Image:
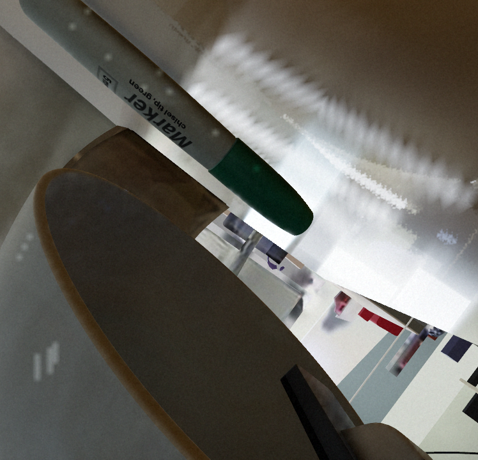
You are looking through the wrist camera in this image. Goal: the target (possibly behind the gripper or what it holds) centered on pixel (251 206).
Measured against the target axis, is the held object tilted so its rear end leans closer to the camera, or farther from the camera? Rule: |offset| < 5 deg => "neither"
neither

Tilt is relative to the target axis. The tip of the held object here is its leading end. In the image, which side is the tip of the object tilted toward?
Right

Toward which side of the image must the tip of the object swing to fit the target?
Left

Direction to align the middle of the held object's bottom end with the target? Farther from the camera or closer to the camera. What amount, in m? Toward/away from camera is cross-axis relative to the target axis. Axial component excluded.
Unclear from this view: somewhere between 0.0070 m closer and 0.0090 m farther. A closer look or another angle would help.

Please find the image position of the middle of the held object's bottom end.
(231, 303)

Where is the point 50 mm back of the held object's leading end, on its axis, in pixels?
(156, 380)

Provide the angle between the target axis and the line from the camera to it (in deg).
84 deg

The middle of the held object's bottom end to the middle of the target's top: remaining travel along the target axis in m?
0.0415 m

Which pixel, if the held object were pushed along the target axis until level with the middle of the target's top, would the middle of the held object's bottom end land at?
(285, 228)

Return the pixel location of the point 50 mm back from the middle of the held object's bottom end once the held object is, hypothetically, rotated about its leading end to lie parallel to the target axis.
(166, 391)

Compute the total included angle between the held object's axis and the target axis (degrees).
7 deg
